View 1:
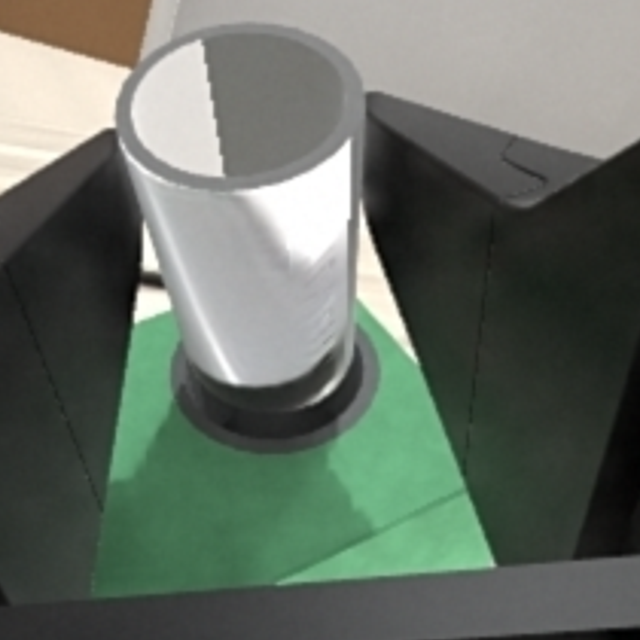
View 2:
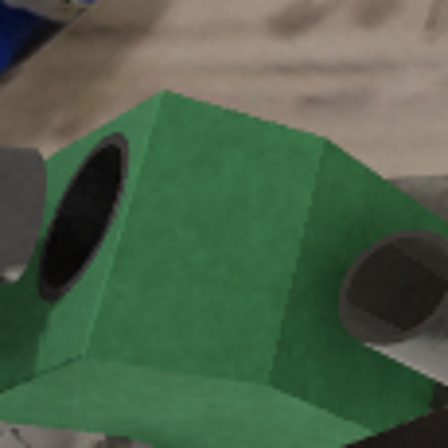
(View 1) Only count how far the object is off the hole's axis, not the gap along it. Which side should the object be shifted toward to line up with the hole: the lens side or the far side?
the far side
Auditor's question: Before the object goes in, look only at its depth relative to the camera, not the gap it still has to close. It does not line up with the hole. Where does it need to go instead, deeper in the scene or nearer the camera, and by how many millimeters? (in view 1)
Deeper in the scene, 3 mm
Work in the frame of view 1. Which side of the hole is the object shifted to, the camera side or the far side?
The camera side, 3 mm.
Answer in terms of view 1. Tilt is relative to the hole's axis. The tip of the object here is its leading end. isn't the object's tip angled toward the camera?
no
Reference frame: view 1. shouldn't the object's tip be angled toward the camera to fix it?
yes
